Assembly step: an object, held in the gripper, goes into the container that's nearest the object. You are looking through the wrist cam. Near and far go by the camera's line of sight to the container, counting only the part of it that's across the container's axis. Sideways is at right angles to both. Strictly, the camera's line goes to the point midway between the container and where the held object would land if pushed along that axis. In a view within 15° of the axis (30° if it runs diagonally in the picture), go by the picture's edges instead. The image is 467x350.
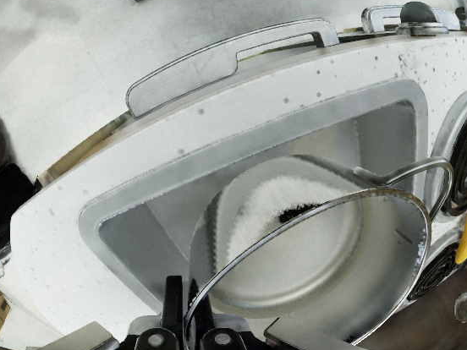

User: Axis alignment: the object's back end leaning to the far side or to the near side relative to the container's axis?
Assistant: near side
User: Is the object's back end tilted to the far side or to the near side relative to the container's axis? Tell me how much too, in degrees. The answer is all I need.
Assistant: near side, 3 deg
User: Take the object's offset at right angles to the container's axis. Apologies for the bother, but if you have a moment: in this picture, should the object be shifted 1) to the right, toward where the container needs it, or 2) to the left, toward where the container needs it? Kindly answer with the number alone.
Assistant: 1
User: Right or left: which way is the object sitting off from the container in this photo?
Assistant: left
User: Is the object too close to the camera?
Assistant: Yes.
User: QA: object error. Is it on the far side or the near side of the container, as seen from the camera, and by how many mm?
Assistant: Near side, 20.1 mm
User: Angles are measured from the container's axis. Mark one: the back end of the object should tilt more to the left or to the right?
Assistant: left
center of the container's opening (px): (292, 252)
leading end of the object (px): (283, 242)
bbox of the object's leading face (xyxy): [200, 162, 350, 297]
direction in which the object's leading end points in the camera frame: [-0.10, -0.46, 0.88]
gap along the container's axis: 6.6 mm
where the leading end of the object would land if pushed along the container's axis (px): (280, 235)
